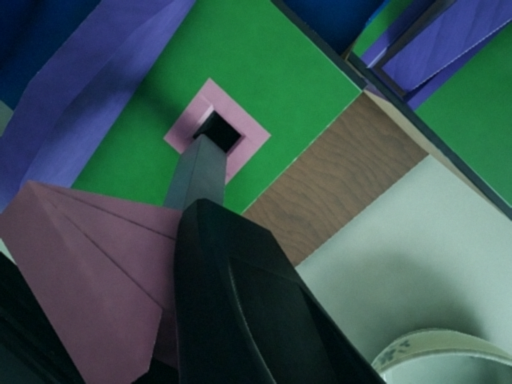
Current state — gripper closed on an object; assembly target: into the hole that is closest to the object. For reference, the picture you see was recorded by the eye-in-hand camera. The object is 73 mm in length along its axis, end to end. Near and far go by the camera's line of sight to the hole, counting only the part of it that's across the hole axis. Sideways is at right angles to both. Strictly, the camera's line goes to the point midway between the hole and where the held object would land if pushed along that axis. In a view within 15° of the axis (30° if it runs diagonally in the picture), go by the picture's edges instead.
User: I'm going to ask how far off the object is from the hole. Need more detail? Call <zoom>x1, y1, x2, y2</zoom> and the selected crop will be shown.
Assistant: <zoom>100, 20, 290, 210</zoom>
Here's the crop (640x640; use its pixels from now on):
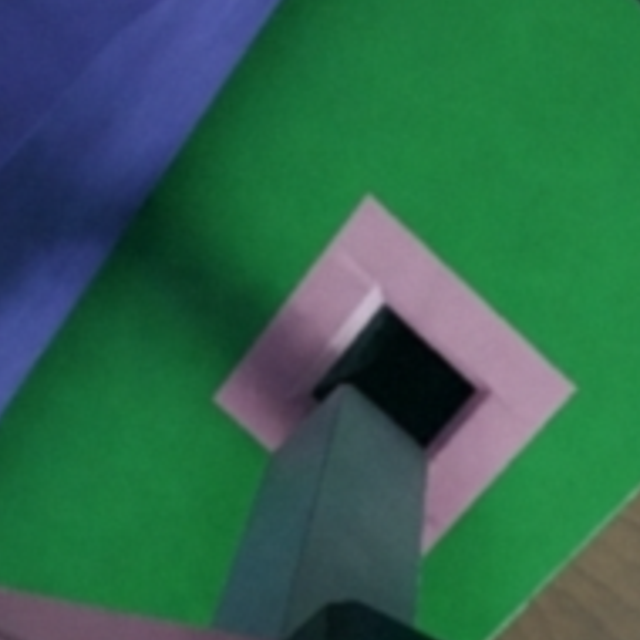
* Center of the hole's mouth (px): [388, 393]
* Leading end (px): [353, 438]
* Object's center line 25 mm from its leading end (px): [321, 587]
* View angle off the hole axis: 21 degrees
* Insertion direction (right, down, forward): [0.20, -0.32, 0.93]
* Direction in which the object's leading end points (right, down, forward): [-0.04, -0.52, 0.85]
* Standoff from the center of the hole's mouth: 2 mm
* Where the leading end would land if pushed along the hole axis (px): [359, 434]
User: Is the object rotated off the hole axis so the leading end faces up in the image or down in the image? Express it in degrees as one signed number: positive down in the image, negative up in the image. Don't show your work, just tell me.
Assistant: -17
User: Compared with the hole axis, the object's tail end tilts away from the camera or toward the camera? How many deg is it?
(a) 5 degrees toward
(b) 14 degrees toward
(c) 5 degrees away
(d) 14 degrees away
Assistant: a
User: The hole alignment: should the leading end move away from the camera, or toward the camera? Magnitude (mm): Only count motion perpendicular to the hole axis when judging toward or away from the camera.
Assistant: Toward, 4 mm
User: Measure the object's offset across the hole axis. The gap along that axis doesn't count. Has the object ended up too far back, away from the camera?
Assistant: Yes
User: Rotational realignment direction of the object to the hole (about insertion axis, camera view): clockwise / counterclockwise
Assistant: counterclockwise
